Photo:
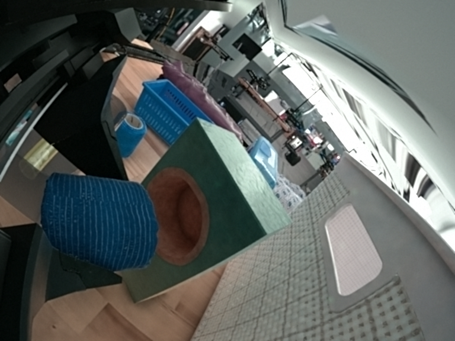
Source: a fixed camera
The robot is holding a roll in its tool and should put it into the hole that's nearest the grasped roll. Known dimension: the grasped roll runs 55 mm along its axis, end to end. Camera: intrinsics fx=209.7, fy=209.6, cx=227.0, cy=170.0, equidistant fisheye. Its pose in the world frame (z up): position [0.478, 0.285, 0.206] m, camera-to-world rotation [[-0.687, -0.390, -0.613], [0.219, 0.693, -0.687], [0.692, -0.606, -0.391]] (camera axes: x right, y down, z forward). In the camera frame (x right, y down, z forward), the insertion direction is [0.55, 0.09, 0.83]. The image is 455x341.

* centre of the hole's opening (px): (169, 216)
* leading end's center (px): (141, 226)
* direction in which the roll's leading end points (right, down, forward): [0.71, 0.14, 0.69]
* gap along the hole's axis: 24.1 mm
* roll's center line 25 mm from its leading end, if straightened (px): (101, 229)
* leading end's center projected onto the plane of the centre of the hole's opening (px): (172, 223)
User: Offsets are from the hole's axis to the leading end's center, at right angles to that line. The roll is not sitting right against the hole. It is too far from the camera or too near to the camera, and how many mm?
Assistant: Too near to the camera, by 2.1 mm.
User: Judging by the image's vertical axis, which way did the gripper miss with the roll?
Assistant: Down
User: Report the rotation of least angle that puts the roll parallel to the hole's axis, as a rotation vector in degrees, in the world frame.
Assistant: [3, -7, 10]
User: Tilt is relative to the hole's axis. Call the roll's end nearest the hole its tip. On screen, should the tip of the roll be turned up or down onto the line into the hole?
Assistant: up
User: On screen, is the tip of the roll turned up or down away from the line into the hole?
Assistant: down
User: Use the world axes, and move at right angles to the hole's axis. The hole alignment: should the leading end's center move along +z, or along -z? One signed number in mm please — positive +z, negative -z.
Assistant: 0.0
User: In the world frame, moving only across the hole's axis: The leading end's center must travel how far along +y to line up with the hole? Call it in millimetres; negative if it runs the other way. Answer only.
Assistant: -4.7
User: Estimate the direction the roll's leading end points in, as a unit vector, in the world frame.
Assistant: [-0.97, -0.22, 0.14]
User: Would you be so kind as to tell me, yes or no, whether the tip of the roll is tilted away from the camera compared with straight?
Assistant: No
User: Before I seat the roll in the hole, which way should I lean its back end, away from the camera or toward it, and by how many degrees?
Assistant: Toward the camera, by 11 degrees.
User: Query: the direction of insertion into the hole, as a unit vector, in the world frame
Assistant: [-0.92, -0.38, 0.00]
